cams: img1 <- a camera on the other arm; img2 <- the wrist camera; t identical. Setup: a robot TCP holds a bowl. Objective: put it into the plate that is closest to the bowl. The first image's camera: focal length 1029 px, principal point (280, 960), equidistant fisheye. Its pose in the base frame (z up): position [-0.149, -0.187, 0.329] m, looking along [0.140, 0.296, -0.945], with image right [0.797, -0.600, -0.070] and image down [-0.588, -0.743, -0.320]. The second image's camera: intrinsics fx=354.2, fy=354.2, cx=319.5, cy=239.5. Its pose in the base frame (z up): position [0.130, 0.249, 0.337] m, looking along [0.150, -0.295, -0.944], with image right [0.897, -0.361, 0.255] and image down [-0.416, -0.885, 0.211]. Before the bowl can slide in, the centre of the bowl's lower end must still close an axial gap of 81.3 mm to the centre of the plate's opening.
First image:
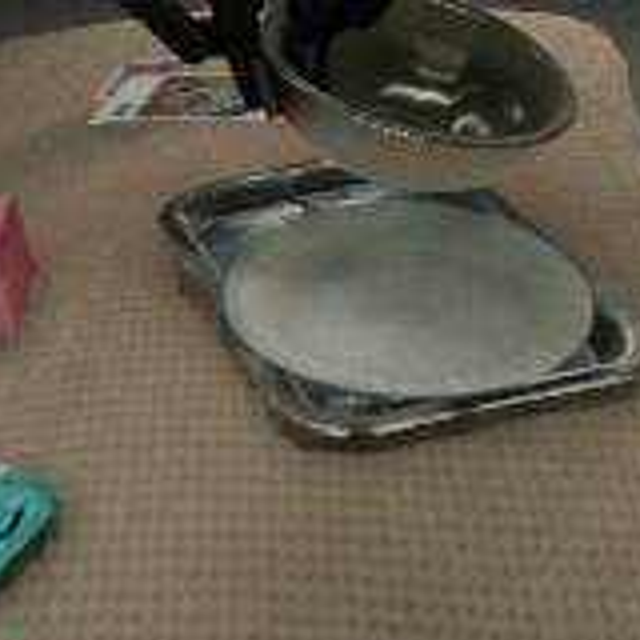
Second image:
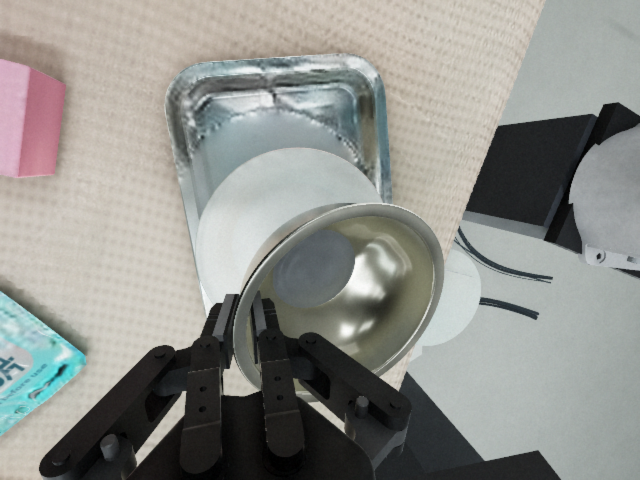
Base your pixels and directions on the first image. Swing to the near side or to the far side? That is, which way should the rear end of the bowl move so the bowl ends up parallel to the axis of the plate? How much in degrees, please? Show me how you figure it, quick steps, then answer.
If it were straight, the bowl would be seen about 64° from end-on
It's seen about 55° from end-on
Its rear end leans 64 - 55 = 9° to the near side, so its leading end points to the far side
Answer: 9 deg to the far side
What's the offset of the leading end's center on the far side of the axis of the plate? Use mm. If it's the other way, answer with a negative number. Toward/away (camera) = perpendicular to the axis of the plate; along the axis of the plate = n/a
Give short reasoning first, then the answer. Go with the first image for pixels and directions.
The first image: leading end at (394, 143), plate at (410, 285)
The second image: leading end at (315, 269), plate at (300, 250)
Let g be the gap along the axis, d the offset away from the first image's camera, and s the offset to the right in the first image
s ≈ -8.4 mm
In the first image it looks 69.8 mm out along the axis: 0.83 g + 0.56 d + 0.01 s = 69.8
In the second image it looks -1.0 mm across the axis (right is positive): 0.85 d + 0.53 s = -1.0
Solving: g = 81.5 mm, d = 4.1 mm
Answer: 4.1
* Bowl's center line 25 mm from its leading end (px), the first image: (407, 103)
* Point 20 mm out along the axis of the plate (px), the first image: (411, 253)
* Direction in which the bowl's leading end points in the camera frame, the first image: [-0.15, 0.14, 0.98]
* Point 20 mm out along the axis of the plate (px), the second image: (305, 256)
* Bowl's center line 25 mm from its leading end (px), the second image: (330, 288)
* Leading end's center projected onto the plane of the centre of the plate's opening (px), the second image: (293, 244)
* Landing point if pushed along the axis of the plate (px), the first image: (393, 280)
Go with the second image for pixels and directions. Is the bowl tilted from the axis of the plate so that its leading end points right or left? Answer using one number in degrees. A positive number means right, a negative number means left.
-9
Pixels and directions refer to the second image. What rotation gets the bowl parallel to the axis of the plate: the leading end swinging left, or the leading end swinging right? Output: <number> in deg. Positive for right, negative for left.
9
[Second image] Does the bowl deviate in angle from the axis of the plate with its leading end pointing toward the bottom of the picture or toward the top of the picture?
Up
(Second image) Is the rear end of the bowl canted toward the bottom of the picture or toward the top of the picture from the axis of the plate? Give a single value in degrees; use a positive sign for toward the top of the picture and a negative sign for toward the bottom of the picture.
-13
